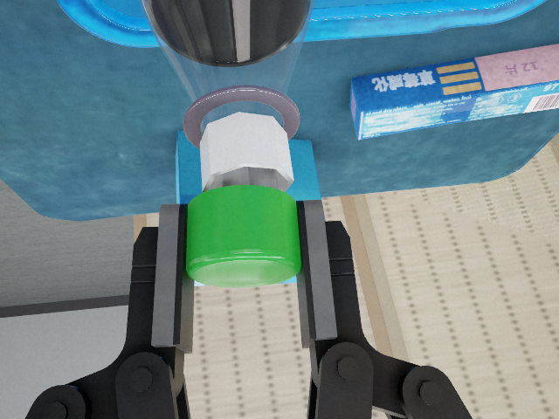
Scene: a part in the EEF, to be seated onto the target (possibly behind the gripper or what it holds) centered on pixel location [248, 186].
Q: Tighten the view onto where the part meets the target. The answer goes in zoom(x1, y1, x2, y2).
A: zoom(140, 120, 350, 330)
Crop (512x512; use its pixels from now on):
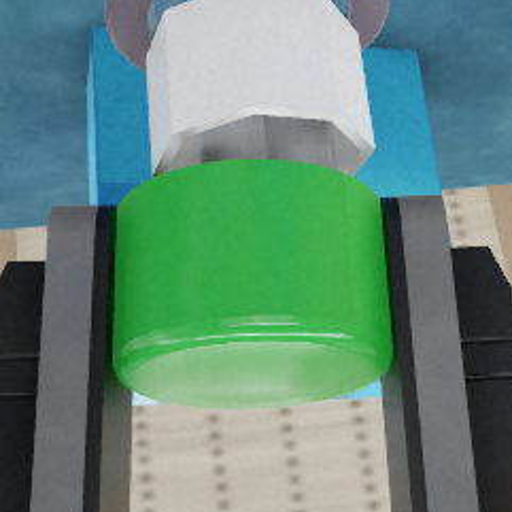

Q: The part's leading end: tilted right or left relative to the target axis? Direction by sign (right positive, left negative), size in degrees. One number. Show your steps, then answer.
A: Leading end at (250, 218)
10 mm back along its center line: (252, 299)
If it were straight, that would be at (258, 298)
The difference has a component of 5.4 px left
At about 8.93 px/mm, that's 5.4 / 8.93 = 0.6 mm
Its tail end leans asin(0.6 / 10) = 3° that way, so its leading end points right
So: 3

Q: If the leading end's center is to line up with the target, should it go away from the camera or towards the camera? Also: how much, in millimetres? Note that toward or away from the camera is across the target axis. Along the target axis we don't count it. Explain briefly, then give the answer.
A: Leading end at (250, 218), target at (264, 162)
Gap along the axis ≈ 4.3 mm
Pushed straight on, it lands at (247, 185)
Its miss has a component of 20.8 px away from the camera
Scale that way ≈ 3.96 px/mm
Offset = 20.8 / 3.96 = 5.3 mm
So: towards, 5.3 mm
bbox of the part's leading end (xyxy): [115, 158, 381, 266]
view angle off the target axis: 62°
